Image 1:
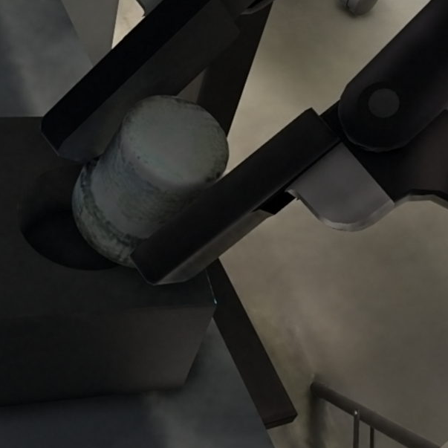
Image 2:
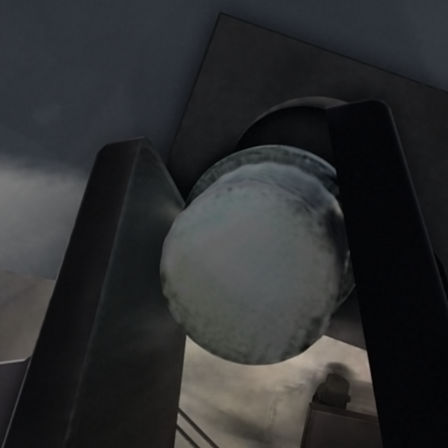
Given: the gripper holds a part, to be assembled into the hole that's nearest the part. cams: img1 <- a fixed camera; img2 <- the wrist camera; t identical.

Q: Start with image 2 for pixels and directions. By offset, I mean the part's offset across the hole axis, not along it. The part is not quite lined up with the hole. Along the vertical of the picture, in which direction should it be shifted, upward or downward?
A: Upward
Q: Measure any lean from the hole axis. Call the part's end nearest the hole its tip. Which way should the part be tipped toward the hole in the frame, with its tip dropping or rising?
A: dropping
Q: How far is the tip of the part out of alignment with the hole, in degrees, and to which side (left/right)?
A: 12 degrees, right
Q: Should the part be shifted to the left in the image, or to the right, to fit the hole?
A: It should be shifted to the right.
